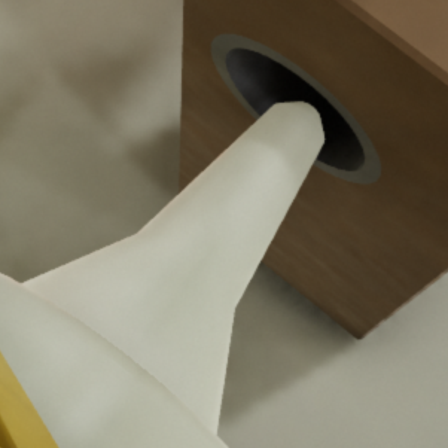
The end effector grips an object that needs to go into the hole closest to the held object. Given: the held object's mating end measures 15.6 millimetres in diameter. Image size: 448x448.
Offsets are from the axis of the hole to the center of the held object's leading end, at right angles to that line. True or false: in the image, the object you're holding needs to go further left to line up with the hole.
True
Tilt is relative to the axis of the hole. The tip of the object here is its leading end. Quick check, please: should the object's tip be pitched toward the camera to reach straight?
Yes
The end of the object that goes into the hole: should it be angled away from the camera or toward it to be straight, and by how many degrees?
Toward the camera, 11°
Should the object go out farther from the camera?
Yes
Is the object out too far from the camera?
No
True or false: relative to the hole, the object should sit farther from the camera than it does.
True
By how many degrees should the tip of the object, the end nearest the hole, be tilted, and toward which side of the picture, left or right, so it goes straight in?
3° to the right
